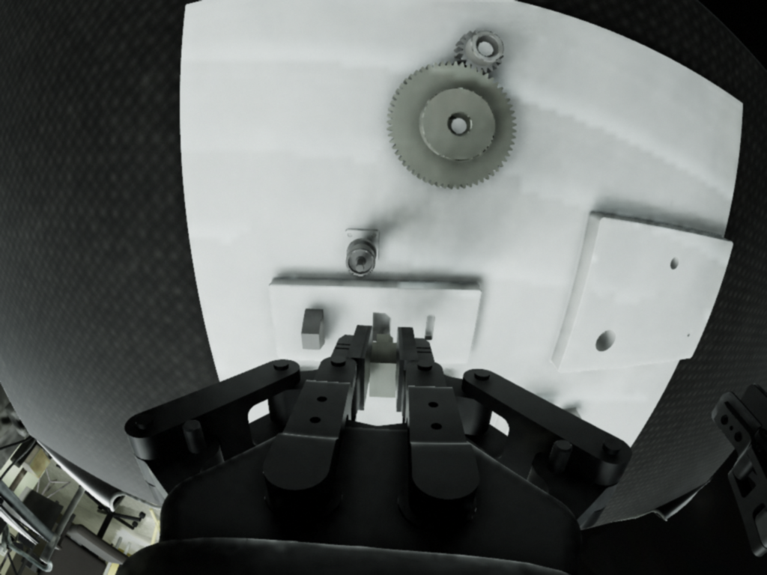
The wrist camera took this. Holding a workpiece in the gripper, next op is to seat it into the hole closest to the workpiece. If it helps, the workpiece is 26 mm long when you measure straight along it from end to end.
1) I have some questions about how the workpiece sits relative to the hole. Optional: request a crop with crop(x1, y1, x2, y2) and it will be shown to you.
crop(300, 270, 420, 390)
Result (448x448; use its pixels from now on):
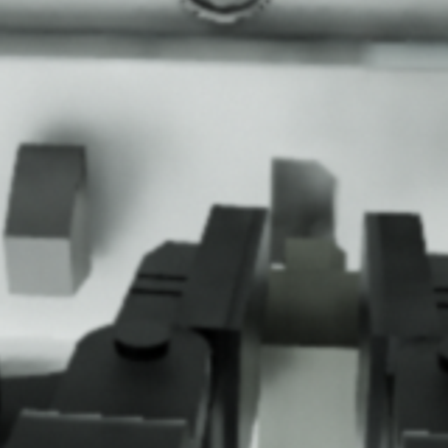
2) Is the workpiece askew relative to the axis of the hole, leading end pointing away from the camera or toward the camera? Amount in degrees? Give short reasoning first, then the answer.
Leading end at (315, 288)
20 mm back along its center line: (309, 382)
If it were straight, that would be at (319, 378)
The difference has a component of 3.4 px away from the camera
At about 6.21 px/mm, that's 3.4 / 6.21 = 0.5 mm
Its tail end leans asin(0.5 / 20) = 1° that way, so its leading end points toward the camera
Final answer: Toward, 1 degree
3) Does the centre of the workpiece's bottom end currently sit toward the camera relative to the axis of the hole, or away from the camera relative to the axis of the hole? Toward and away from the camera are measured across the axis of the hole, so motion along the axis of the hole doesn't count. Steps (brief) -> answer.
Leading end at (315, 288), hole at (304, 213)
Gap along the axis ≈ 18.2 mm
Pushed straight in, it lands at (313, 220)
Its miss has a component of 6.5 px away from the camera
Scale that way ≈ 5.7 px/mm
Offset = 6.5 / 5.7 = 1.1 mm
Final answer: Away
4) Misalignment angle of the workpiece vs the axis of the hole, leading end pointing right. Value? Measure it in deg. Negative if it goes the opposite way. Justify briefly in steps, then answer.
Leading end at (315, 288)
20 mm back along its center line: (309, 382)
If it were straight, that would be at (319, 378)
The difference has a component of 9.2 px left
At about 8.02 px/mm, that's 9.2 / 8.02 = 1.1 mm
Its tail end leans asin(1.1 / 20) = 3° that way, so its leading end points right
Final answer: 3
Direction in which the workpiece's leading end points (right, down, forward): [0.04, -0.44, 0.90]
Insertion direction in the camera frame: [-0.02, -0.42, 0.91]
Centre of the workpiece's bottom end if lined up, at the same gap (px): (306, 282)
